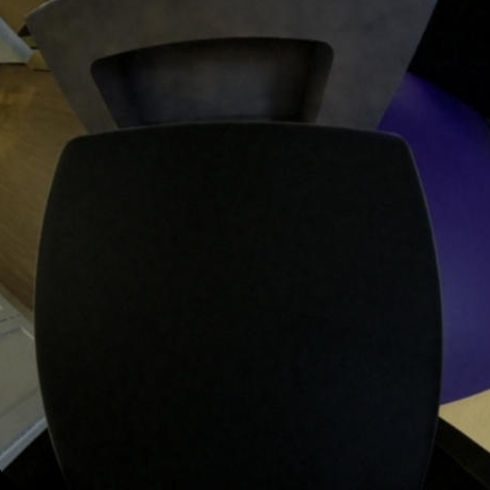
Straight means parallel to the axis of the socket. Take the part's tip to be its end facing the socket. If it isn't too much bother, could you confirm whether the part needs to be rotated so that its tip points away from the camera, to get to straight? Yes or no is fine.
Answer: Yes

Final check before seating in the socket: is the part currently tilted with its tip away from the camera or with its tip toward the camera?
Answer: It is tilted with its tip 7° toward the camera.

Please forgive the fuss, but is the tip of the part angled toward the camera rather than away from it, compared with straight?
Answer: Yes

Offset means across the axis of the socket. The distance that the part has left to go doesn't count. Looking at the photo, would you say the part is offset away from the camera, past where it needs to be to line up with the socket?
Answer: No

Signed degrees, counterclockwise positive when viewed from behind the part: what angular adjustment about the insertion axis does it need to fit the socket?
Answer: +2

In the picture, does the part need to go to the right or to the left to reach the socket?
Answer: It needs to go to the left.

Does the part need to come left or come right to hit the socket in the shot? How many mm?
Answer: Left, 8.3 mm
